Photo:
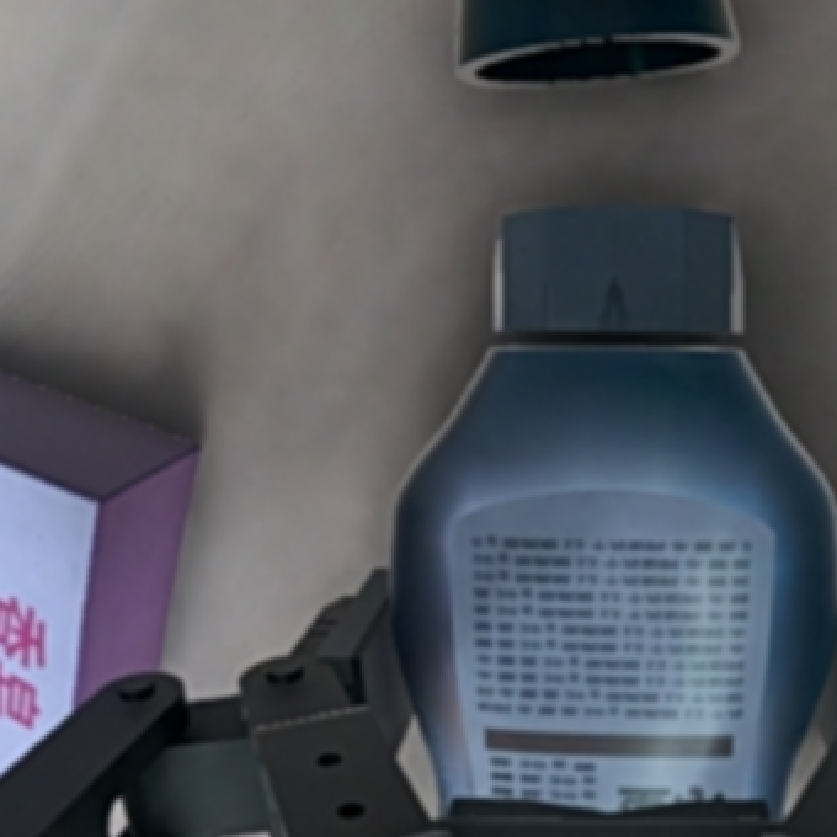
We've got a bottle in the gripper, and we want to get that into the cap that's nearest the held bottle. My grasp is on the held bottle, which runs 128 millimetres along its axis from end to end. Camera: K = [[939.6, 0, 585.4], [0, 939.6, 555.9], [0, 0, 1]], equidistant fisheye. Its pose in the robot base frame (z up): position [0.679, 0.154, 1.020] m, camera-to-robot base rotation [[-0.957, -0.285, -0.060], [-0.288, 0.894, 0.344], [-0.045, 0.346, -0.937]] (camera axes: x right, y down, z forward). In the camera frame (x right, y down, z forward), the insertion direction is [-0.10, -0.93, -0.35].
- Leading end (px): (618, 220)
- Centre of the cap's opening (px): (597, 62)
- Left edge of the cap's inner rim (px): (474, 76)
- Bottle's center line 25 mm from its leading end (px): (617, 394)
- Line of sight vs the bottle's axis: 83°
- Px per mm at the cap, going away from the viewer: 1.1
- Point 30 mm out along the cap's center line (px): (617, 268)
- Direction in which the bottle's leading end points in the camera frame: [0.00, -0.97, -0.23]
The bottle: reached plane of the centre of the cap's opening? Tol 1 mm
No
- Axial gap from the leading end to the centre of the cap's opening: 23 mm
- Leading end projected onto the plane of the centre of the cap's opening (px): (602, 62)
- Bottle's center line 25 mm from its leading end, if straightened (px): (633, 390)
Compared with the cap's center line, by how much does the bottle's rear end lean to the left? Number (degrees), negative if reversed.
+6
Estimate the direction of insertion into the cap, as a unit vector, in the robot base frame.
[0.38, -0.93, 0.01]
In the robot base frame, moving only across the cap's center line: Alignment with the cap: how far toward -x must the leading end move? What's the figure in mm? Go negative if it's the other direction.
-1
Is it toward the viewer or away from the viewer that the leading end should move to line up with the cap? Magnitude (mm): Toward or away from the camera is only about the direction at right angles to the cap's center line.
Hard to tell from this view: somewhere between 8 mm toward and 2 mm away. A closer look or another angle would help.
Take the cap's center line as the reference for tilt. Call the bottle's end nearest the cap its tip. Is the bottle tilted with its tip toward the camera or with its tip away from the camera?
It's tilted 8° with its tip away from the camera.
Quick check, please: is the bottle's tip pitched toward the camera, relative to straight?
No
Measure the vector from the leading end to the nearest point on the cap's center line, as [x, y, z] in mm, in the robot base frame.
[0.6, 0.2, 0.2]
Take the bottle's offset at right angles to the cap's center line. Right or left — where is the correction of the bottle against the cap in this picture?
Left
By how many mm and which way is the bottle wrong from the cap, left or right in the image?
1 mm right
